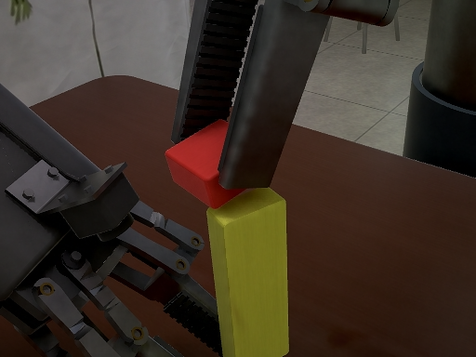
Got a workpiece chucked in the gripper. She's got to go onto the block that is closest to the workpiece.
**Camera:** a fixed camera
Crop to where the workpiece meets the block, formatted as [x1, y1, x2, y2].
[120, 100, 300, 280]
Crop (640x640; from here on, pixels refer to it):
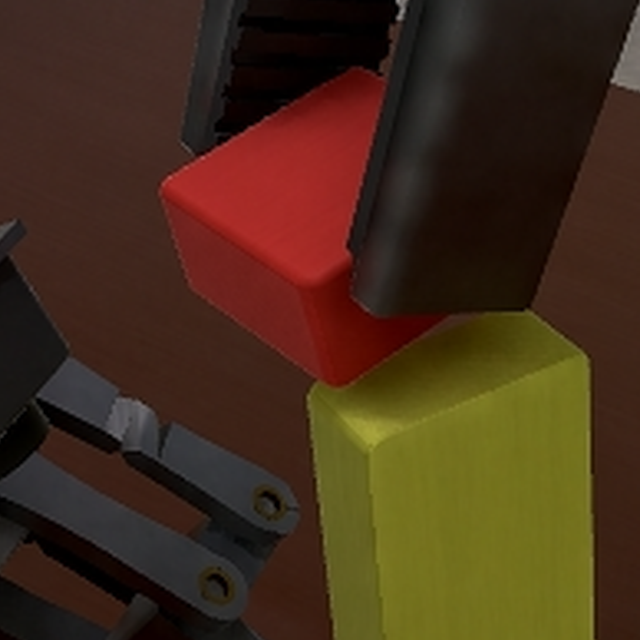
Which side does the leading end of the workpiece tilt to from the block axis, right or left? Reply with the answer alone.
right
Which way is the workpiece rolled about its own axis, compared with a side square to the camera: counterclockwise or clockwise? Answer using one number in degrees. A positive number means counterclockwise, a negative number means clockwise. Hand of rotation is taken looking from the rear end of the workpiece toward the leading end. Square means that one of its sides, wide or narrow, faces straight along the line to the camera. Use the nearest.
29.3
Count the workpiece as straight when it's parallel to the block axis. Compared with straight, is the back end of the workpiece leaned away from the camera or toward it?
Toward the camera
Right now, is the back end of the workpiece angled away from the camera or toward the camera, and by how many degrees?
Toward the camera, 5.2 degrees
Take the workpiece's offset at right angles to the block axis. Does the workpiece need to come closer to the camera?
Yes.
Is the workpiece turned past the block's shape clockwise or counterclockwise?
counterclockwise
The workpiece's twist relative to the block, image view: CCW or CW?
CCW
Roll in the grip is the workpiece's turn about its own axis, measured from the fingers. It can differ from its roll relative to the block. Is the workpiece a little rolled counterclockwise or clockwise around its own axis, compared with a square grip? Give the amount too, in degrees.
7.3° counterclockwise
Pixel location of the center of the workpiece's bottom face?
(361, 273)
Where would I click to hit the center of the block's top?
(448, 365)
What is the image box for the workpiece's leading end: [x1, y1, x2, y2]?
[184, 164, 544, 399]
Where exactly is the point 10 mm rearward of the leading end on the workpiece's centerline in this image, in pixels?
(343, 202)
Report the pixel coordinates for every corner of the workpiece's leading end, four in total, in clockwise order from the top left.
(184, 289), (381, 164), (544, 257), (338, 399)
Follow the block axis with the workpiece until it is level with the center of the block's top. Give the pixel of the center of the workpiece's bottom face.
(363, 295)
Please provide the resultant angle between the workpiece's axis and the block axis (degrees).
9.4
